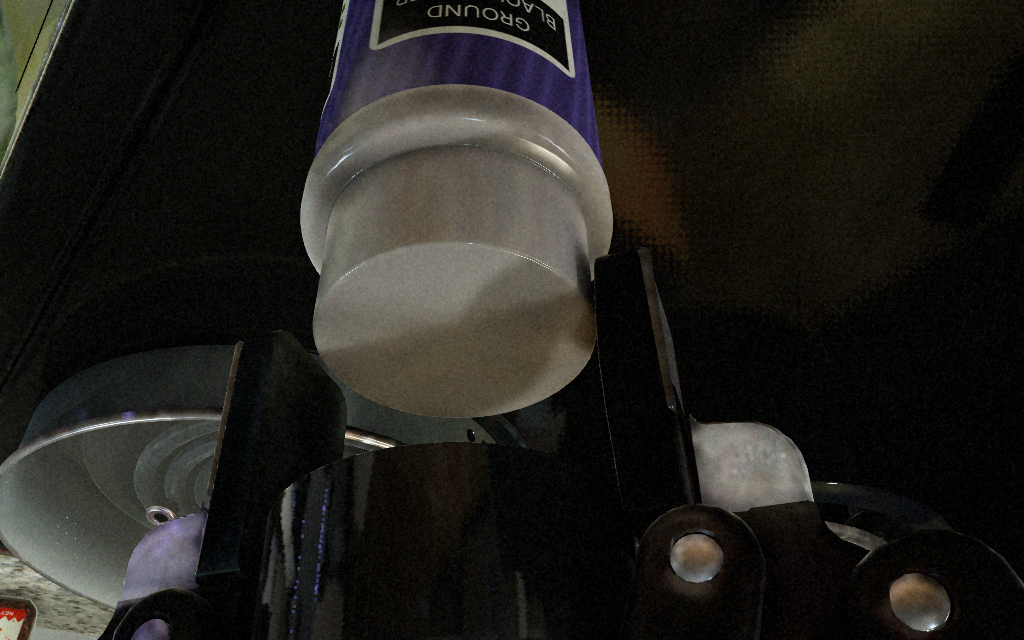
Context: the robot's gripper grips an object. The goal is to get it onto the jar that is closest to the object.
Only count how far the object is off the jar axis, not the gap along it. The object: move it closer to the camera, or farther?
Closer
